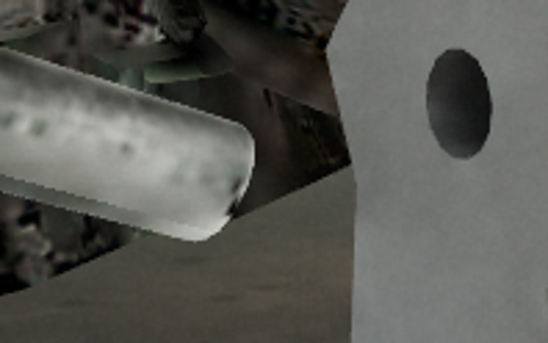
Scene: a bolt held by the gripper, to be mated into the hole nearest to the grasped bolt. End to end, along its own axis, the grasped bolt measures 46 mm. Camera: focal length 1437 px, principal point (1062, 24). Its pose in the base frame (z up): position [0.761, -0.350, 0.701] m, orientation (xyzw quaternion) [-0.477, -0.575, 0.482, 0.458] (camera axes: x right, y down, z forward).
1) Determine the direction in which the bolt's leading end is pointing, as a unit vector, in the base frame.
[-0.79, 0.45, -0.42]

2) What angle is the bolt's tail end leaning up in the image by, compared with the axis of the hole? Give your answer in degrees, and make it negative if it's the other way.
25.2

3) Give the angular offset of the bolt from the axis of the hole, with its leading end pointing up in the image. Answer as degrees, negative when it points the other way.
-25.2

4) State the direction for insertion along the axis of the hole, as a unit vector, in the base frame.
[-0.90, 0.43, 0.00]

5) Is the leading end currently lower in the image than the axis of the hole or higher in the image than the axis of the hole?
Lower

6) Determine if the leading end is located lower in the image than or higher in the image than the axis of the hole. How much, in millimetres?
Lower, 3.6 mm
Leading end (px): (222, 184)
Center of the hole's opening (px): (458, 103)
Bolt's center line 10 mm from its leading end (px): (70, 139)
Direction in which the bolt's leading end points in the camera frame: [0.52, 0.37, 0.77]
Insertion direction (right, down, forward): [0.54, -0.06, 0.84]
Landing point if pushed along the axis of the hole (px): (462, 148)
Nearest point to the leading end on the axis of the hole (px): (217, 132)
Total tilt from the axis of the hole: 25.3°
